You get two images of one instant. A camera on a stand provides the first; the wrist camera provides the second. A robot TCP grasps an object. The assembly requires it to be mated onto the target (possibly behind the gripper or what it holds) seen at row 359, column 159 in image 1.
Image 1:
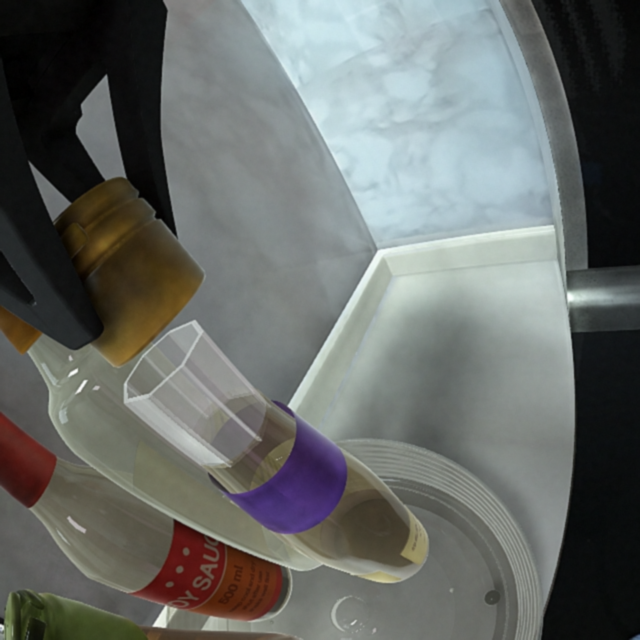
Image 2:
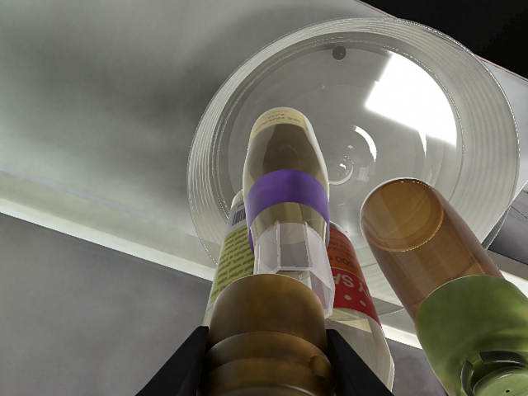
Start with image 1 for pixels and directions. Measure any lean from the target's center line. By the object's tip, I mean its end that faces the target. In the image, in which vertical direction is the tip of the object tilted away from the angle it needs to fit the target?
Up
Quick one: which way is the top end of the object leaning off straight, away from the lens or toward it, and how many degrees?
Away from the lens, 5°
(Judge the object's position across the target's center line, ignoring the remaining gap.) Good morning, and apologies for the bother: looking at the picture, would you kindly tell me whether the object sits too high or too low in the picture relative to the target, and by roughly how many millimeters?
Too high, by 6.7 mm
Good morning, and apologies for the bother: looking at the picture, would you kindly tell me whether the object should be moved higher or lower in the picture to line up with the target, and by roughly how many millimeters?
Lower, by 6.7 mm
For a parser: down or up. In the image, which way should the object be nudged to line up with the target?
down
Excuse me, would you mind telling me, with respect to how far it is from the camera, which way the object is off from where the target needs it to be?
Too far from the camera
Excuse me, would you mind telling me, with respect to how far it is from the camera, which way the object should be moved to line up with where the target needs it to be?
Nearer the camera
